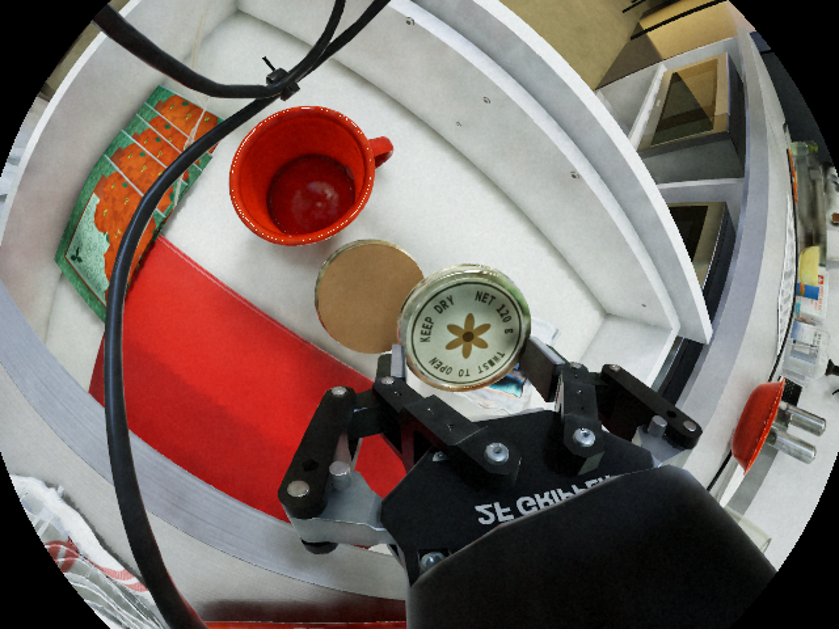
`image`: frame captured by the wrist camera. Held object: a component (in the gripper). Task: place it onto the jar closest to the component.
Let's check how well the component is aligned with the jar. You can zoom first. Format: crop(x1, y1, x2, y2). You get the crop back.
crop(270, 160, 620, 510)
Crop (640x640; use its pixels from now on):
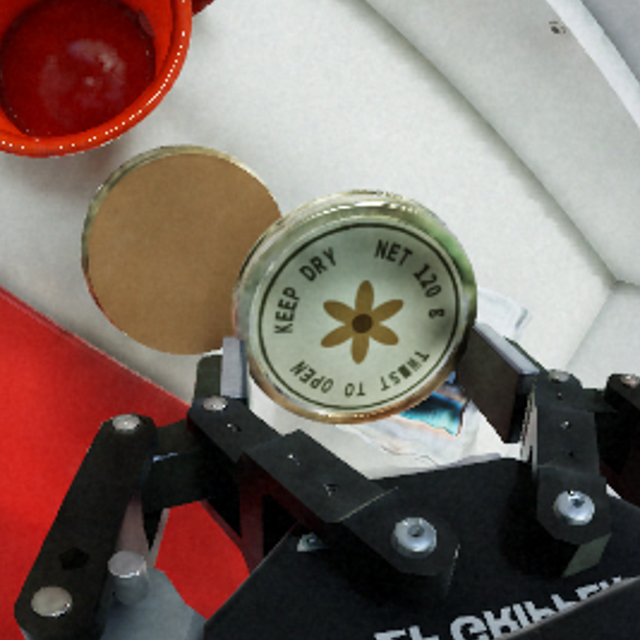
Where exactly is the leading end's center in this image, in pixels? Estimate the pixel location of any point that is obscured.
(356, 311)
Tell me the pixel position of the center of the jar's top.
(190, 256)
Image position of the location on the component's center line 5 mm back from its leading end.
(359, 318)
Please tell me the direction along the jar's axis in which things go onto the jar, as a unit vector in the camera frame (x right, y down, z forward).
[-0.26, -0.19, 0.95]
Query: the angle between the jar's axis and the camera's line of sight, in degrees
11°
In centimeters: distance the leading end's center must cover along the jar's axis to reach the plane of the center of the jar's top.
Unclear when looking along the axis: roughly 2.80 to 4.70 cm. A look from the side would settle it.
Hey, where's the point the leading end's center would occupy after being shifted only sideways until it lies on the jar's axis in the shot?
(204, 273)
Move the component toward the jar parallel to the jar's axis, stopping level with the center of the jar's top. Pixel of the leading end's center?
(320, 289)
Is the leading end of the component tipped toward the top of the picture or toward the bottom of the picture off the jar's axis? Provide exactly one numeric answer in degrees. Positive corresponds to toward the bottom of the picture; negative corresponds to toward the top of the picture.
-11
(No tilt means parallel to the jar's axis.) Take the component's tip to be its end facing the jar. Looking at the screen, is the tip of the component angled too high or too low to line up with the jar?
Too high
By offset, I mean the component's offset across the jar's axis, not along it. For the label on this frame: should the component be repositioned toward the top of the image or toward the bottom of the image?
Top
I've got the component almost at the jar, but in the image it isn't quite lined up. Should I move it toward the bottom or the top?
top
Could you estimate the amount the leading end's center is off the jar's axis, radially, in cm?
4.67 cm
